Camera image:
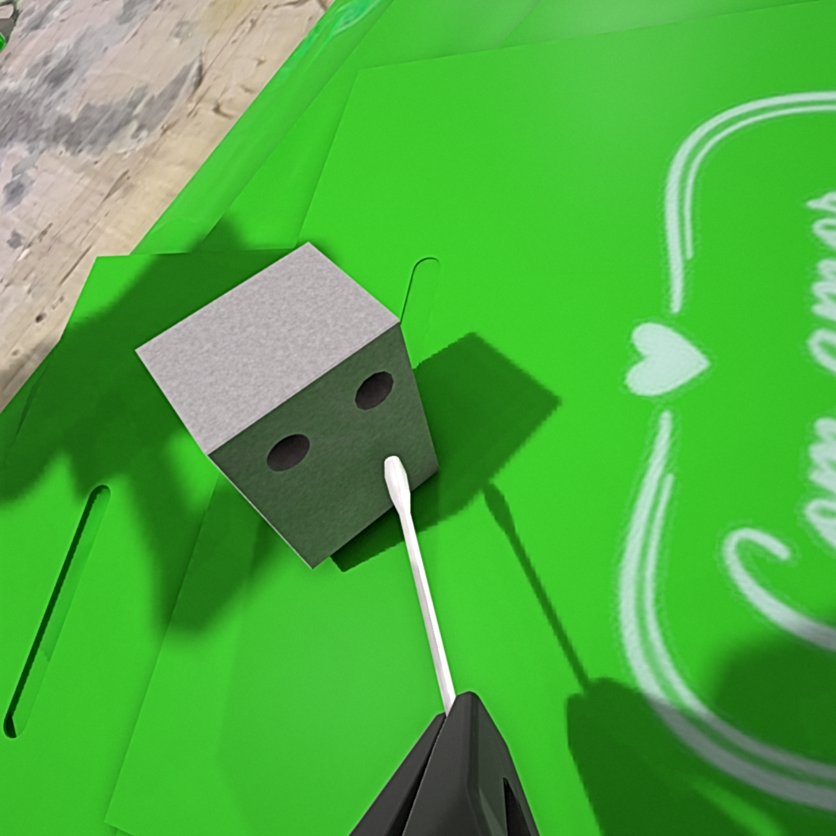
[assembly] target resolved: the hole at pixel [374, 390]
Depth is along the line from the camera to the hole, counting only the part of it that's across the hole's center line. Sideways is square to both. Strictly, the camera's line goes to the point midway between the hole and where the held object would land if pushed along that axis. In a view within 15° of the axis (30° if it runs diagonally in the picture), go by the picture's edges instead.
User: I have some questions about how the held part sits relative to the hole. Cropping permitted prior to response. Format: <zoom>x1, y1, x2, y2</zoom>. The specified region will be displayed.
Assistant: <zoom>250, 290, 560, 600</zoom>
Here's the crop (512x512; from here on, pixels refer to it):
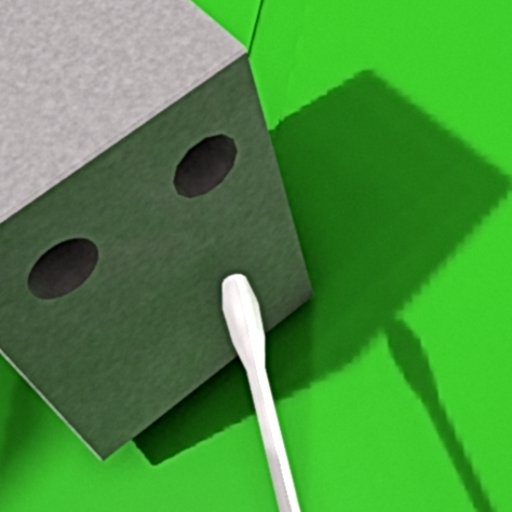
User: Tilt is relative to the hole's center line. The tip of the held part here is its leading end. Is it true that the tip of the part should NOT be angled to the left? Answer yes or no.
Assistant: no
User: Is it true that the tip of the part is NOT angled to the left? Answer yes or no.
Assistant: yes
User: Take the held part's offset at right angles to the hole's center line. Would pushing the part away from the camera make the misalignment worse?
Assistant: Yes
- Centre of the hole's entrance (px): (205, 166)
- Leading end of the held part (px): (233, 275)
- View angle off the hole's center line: 54 degrees
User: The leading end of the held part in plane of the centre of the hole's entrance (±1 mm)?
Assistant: No
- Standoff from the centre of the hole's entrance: 6.2 mm
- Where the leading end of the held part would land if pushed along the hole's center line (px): (208, 248)
